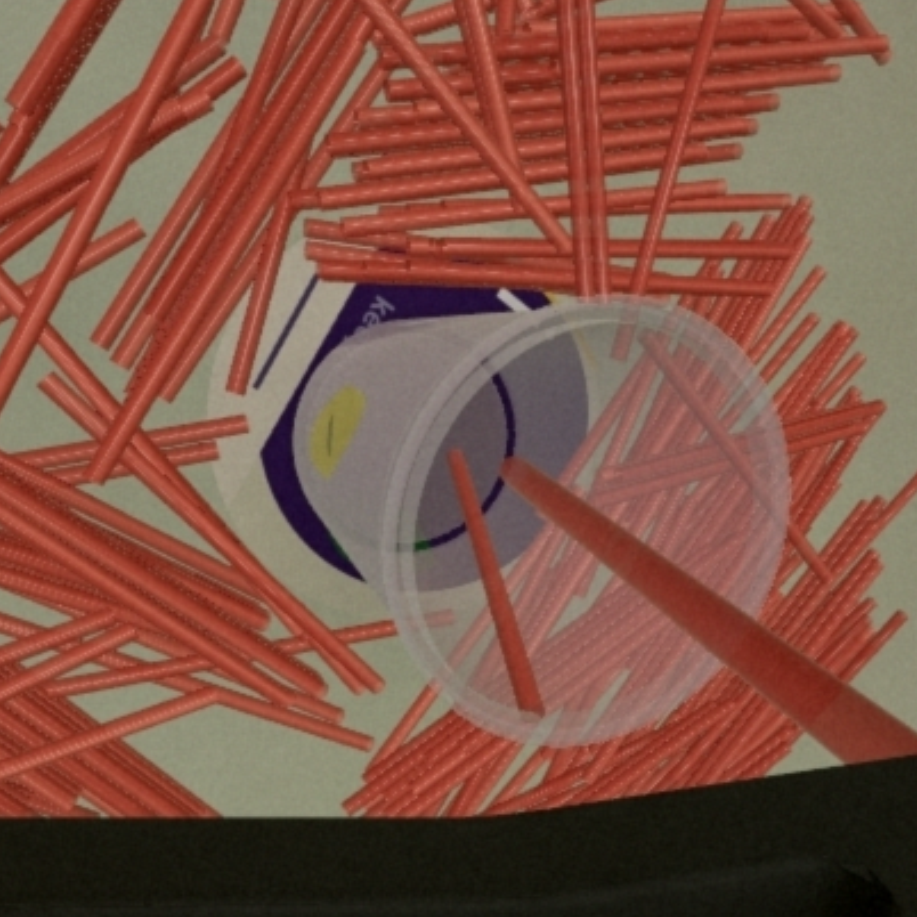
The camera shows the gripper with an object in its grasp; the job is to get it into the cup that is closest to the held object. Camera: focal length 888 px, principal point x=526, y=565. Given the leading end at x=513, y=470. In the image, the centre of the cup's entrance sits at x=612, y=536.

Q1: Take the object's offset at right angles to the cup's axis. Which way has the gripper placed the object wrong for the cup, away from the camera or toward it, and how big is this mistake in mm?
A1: Toward the camera, 27.8 mm.
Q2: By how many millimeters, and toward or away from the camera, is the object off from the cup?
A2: 27.8 mm toward the camera.
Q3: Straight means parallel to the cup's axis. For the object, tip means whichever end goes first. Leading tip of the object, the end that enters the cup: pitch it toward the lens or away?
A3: Toward the lens
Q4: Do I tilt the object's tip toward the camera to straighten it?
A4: Yes.
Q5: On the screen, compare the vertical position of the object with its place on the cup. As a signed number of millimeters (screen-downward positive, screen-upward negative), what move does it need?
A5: +3.8 mm
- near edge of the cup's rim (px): x=434, y=457
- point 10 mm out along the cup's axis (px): x=638, y=549
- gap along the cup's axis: 2.6 mm
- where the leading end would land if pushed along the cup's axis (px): x=508, y=467
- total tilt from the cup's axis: 8 deg
